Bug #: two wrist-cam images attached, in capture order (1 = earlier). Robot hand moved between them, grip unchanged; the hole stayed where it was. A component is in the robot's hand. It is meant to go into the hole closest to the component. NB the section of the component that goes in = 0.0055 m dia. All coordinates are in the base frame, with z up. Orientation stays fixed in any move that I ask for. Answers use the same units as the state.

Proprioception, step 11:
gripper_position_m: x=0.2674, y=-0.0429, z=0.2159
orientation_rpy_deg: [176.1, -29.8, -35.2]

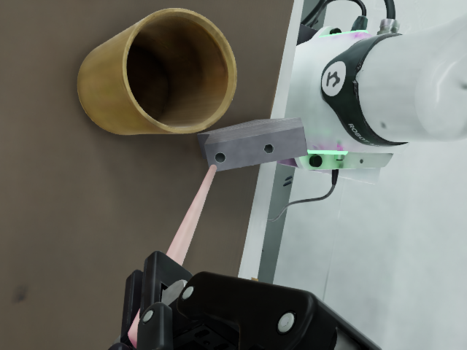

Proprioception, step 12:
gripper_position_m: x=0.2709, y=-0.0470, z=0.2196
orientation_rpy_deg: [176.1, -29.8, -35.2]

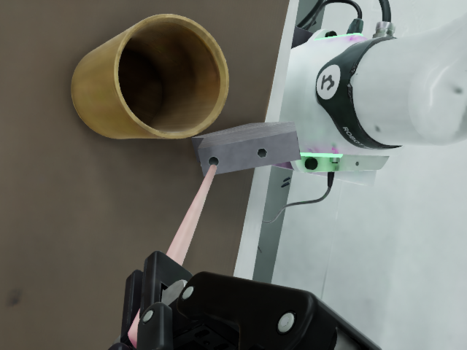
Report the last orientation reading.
[176.1, -29.8, -35.2]

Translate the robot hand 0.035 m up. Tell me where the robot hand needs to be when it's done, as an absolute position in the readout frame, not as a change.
x=0.2709, y=-0.0470, z=0.2546
